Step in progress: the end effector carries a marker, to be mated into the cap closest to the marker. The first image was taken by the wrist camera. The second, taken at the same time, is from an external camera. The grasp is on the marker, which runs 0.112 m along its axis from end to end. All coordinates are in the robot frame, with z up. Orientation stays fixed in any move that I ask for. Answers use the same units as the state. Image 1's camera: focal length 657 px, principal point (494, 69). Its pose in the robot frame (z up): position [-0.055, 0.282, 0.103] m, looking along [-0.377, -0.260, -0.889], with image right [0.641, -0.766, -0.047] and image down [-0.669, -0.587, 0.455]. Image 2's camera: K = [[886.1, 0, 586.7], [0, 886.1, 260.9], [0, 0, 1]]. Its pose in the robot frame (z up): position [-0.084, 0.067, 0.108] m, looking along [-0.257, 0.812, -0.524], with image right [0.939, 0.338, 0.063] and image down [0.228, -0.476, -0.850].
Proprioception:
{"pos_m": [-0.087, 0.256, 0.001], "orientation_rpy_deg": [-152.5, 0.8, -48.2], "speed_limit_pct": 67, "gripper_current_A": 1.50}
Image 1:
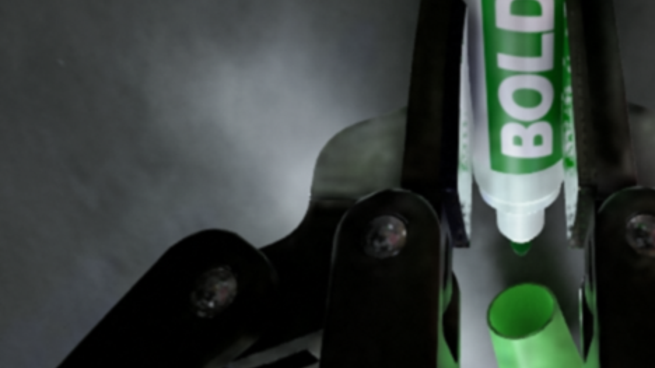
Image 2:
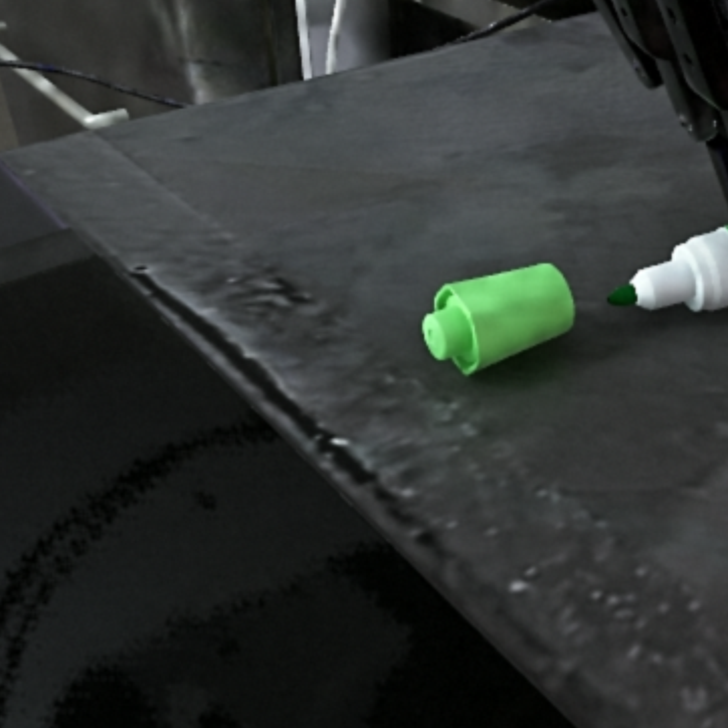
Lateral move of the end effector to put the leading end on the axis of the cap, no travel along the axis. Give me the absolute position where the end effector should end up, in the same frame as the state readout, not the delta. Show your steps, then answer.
Now at [-0.087, 0.256, 0.001]
Move by [-0.002, 0.002, 0.003]
x: -0.087 - 0.002 = -0.089
y: 0.256 + 0.002 = 0.258
z: 0.001 + 0.003 = 0.004
Final answer: [-0.089, 0.258, 0.004]
